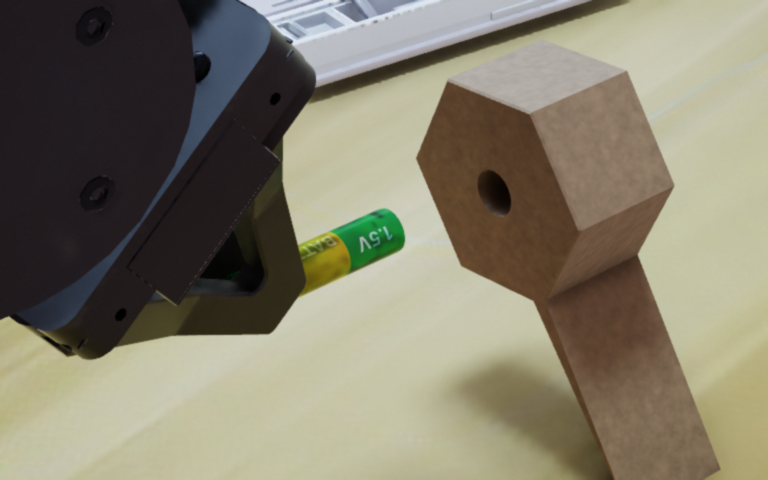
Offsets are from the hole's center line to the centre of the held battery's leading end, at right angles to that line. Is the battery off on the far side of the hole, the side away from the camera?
No

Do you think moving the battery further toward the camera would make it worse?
Yes

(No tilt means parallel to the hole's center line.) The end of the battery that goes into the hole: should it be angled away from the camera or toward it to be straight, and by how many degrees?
Toward the camera, 2°

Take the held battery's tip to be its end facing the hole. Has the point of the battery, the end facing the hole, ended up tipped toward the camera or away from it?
Away from it

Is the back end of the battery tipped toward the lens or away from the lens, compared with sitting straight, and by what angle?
Toward the lens, 2°

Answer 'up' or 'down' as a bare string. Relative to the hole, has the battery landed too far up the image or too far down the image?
up

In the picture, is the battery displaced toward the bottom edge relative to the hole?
No

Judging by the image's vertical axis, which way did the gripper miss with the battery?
Up
